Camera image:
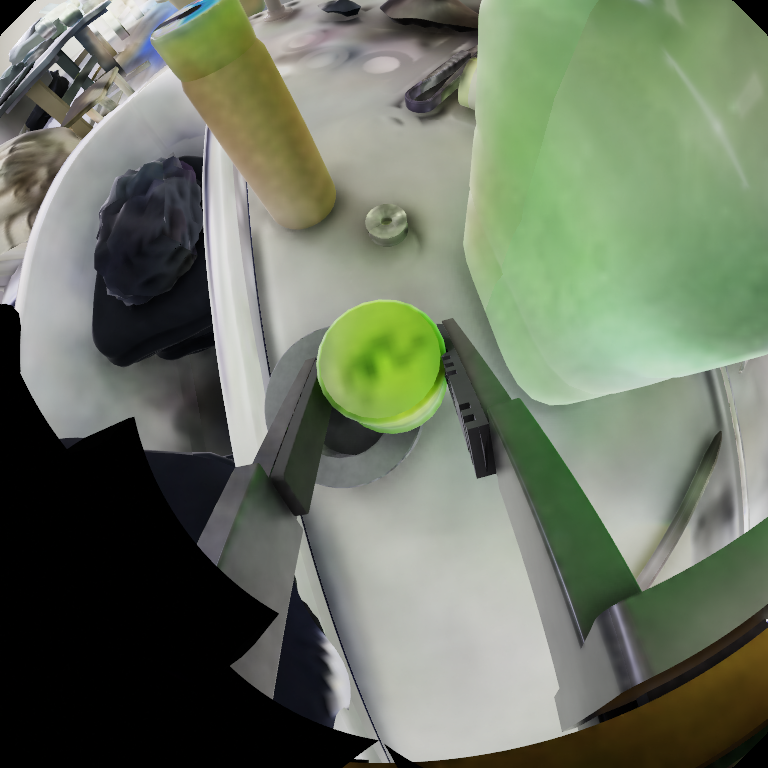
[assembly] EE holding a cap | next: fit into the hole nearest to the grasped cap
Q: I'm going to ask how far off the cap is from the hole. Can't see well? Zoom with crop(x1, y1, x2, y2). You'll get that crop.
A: crop(220, 220, 600, 600)
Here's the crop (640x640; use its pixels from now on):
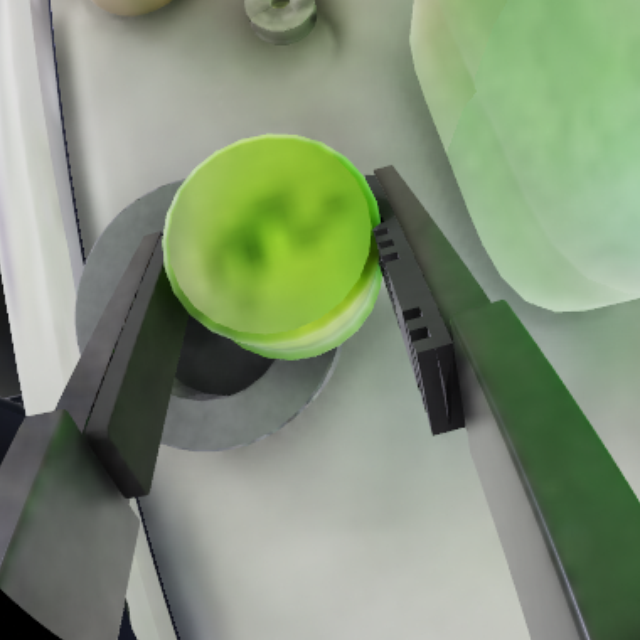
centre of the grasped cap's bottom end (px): [290, 268]
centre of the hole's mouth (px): [199, 311]
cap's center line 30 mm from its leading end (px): [257, 229]
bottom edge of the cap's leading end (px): [289, 361]
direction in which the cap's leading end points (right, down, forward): [0.19, 0.19, 0.96]
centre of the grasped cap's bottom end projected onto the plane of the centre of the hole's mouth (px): [292, 270]

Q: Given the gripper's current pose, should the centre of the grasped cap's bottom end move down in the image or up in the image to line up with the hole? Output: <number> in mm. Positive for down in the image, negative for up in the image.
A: 8.3

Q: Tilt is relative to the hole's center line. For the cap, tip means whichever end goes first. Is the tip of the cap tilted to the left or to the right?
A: The tip is tilted to the right.

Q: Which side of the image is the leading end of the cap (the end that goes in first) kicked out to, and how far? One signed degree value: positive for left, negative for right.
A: -3°

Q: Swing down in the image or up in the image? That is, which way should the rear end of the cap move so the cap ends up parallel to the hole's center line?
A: down

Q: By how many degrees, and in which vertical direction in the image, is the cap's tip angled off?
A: 3° down
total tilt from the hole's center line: 4 degrees
